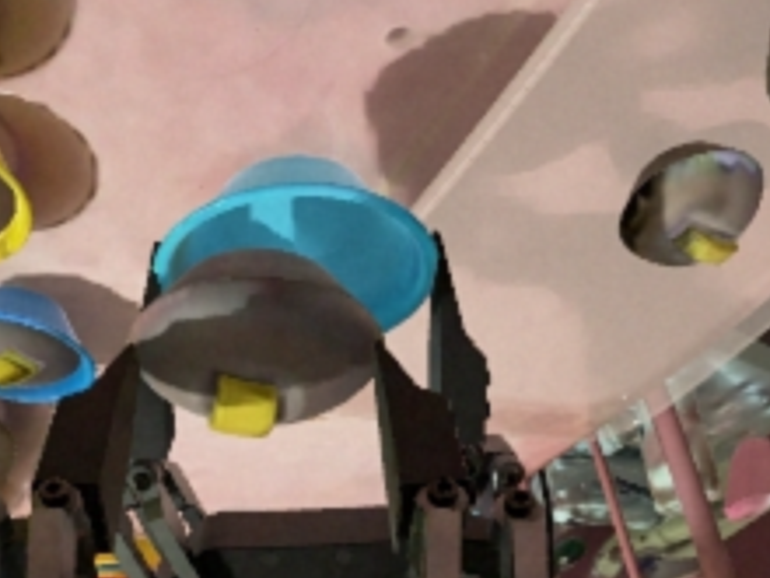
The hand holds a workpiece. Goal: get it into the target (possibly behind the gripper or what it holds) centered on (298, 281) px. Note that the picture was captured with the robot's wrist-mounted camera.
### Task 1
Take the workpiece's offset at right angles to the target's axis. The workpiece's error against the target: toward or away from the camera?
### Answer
Toward

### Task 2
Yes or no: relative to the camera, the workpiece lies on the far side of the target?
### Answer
No

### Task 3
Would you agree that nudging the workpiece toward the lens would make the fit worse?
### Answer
Yes

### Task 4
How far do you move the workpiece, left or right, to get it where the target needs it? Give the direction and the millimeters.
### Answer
10.3 mm right
